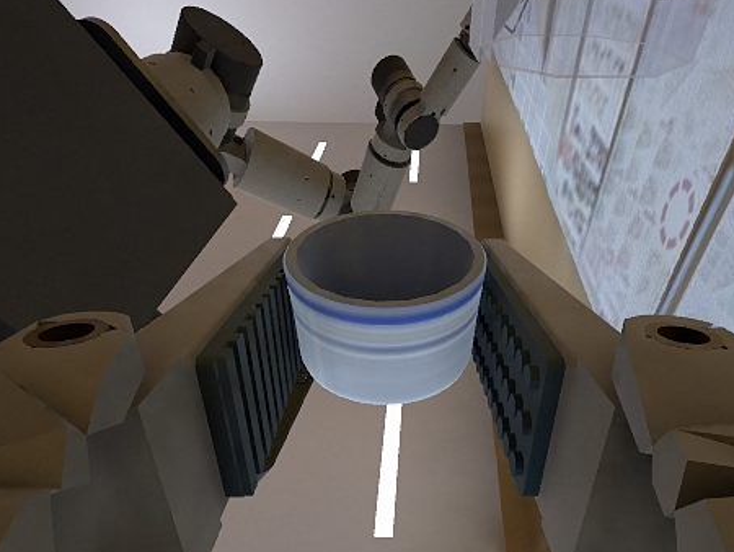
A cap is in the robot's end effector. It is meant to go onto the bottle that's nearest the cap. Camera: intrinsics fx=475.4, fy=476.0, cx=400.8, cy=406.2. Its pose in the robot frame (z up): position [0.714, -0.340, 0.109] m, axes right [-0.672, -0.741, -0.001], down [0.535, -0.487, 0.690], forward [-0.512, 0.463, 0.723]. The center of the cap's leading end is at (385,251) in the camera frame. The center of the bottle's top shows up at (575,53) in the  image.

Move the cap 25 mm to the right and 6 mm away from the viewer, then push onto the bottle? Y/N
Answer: Yes. It's already straight, so go ahead.

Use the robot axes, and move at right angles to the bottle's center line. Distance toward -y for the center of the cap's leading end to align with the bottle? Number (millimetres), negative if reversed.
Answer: 17

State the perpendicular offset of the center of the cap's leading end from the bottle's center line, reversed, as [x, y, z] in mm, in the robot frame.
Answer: [-18.8, -17.2, 0.0]

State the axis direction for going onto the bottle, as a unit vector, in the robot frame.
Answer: [0.00, 0.00, -1.00]
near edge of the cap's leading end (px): (366,308)
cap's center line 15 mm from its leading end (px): (386,325)
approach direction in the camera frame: [0.00, -0.69, -0.72]
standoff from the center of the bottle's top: 27 mm
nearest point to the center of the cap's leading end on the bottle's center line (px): (533,245)
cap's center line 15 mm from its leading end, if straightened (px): (387,324)
